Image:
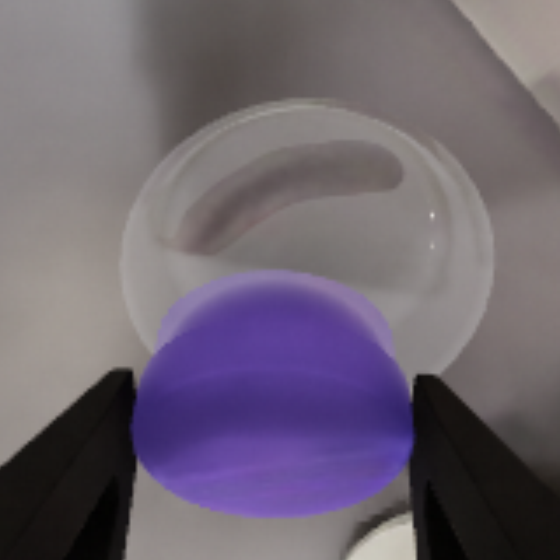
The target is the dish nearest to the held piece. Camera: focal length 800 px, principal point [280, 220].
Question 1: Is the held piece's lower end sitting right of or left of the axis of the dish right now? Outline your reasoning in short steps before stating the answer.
Leading end at [274, 350], dish at [307, 276]
Gap along the axis ≈ 6.5 mm
Pushed straight in, it lands at [274, 327]
Its miss has a component of 34.8 px left
Scale that way ≈ 6.1 px/mm
Offset = 34.8 / 6.1 = 5.7 mm
Answer: Left
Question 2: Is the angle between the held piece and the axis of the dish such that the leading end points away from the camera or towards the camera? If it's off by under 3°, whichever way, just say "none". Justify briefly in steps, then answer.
If it were straight, the held piece would be seen about 35° from end-on
It's seen about 52° from end-on
Its rear end leans 52 - 35 = 17° away from the camera, so its leading end points towards the camera
Answer: Towards
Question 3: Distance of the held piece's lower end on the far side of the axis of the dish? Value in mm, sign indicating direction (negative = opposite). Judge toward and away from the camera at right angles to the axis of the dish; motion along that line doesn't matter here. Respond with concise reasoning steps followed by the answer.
Leading end at [274, 350], dish at [307, 276]
Gap along the axis ≈ 6.5 mm
Pushed straight in, it lands at [274, 327]
Its miss has a component of 49.5 px away from the camera
Scale that way ≈ 5.2 px/mm
Offset = 49.5 / 5.2 = 9.5 mm
Answer: 9.5
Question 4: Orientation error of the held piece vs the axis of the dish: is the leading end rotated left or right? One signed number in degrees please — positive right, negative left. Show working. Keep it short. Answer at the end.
Leading end at [274, 350]
10 mm back along its center line: [273, 403]
If it were straight, that would be at [275, 390]
The difference has a component of 2.6 px left
At about 6.71 px/mm, that's 2.6 / 6.71 = 0.4 mm
Its rear end leans asin(0.4 / 10) = 2° that way, so its leading end points right
Answer: 2
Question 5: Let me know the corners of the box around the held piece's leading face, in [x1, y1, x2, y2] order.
[156, 270, 392, 416]
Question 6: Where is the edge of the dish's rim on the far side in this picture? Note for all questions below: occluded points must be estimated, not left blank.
[311, 416]
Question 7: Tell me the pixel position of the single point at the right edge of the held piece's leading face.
[393, 349]
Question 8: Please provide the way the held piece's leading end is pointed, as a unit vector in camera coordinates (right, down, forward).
[0.02, -0.68, 0.73]
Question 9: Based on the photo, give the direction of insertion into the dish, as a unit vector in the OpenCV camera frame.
[-0.01, -0.44, 0.90]
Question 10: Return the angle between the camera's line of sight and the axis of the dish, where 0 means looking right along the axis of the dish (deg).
30°
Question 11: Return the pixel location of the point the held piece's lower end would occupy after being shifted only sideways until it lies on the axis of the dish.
[309, 297]
